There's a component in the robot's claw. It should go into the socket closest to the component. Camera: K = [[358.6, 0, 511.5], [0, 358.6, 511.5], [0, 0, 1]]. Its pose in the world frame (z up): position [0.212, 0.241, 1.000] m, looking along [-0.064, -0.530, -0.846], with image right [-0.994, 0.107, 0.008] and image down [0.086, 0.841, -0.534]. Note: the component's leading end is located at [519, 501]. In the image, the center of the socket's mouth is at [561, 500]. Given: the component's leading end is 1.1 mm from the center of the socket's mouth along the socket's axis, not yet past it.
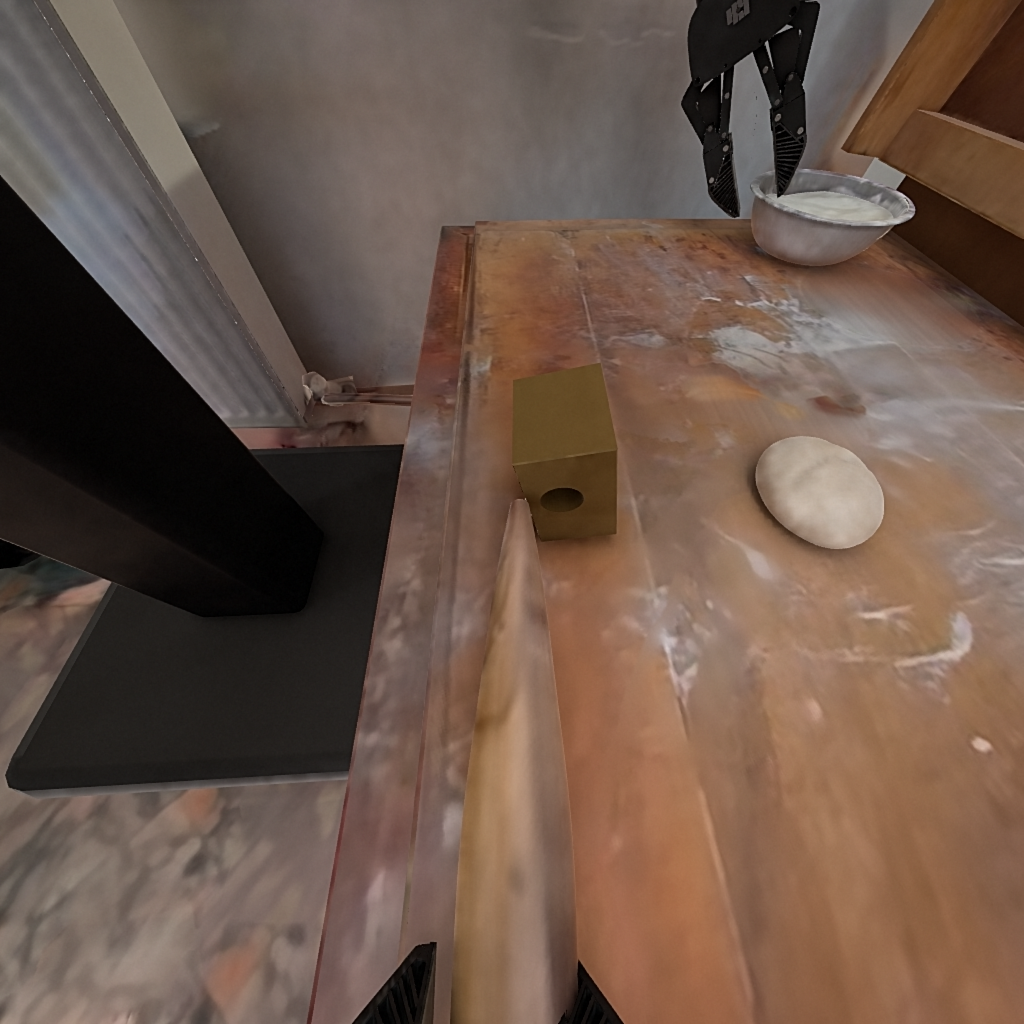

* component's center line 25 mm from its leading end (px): [519, 548]
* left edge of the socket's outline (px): [539, 501]
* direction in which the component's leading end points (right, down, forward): [0.02, -0.84, 0.54]
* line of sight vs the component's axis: 55.8 degrees
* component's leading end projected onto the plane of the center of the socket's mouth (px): [519, 499]
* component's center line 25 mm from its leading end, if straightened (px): [519, 548]
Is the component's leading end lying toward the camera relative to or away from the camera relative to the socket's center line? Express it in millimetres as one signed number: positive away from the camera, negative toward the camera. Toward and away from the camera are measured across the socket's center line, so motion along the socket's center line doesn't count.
-2.7
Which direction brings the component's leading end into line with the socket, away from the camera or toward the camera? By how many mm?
away, 2.7 mm
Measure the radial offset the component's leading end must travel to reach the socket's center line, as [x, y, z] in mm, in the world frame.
[-19.9, 2.3, -0.7]
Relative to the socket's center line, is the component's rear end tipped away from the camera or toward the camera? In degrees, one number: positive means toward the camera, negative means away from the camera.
0.3
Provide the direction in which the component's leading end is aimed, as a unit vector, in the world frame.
[-0.13, -0.99, 0.00]
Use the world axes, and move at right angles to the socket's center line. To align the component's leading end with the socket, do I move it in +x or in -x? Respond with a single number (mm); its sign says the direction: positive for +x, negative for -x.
-19.9
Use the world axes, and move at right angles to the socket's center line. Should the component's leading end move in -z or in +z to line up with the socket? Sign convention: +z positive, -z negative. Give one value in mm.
-0.7
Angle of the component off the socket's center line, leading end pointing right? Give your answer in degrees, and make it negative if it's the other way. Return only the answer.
0.7
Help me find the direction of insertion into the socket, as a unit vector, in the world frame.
[-0.12, -0.99, 0.00]
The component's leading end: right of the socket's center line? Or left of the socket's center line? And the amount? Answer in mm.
left, 19.8 mm
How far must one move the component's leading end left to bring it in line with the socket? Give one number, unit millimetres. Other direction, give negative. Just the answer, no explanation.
-19.8
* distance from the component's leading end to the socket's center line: 20.0 mm
